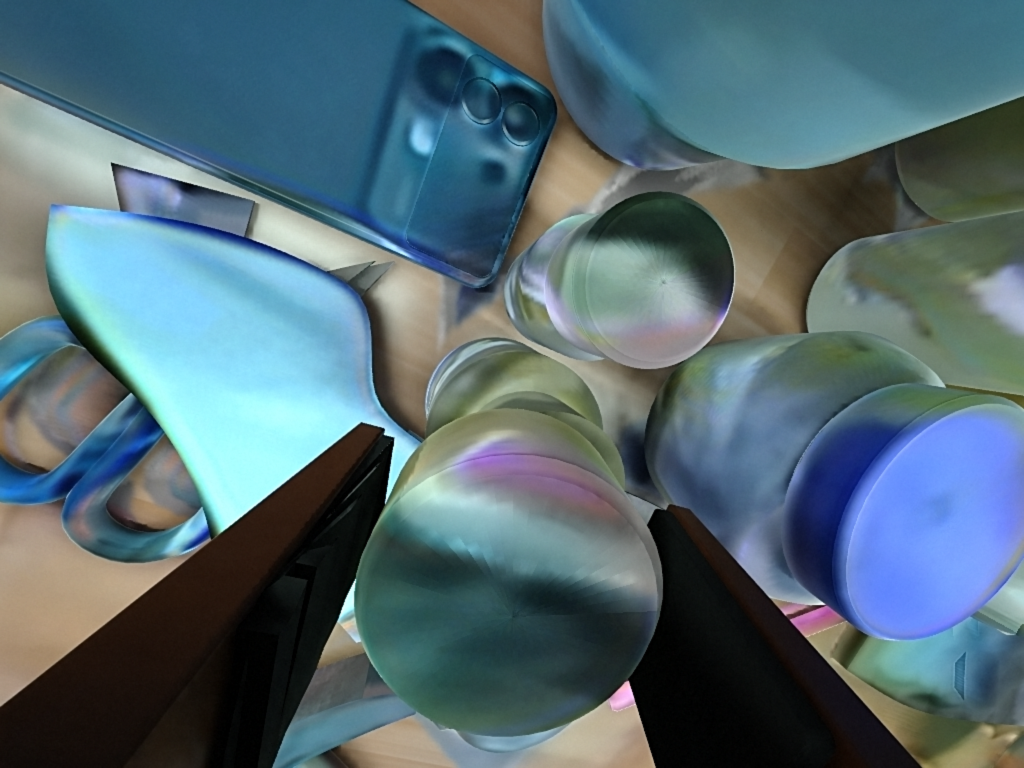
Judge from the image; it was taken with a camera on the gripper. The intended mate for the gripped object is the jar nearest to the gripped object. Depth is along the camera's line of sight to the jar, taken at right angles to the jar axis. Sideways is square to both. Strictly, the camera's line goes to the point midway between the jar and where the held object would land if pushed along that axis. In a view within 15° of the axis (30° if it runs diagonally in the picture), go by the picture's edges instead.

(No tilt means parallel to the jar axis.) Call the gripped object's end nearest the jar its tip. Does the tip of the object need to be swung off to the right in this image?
No.
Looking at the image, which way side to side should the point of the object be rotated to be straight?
Left
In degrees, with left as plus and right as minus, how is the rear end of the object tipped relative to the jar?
+8°
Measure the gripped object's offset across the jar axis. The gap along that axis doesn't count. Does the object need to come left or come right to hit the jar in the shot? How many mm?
Right, 11.1 mm
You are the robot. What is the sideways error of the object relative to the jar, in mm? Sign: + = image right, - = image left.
-11.1 mm
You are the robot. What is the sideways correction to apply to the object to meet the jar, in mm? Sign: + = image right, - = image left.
+11.1 mm
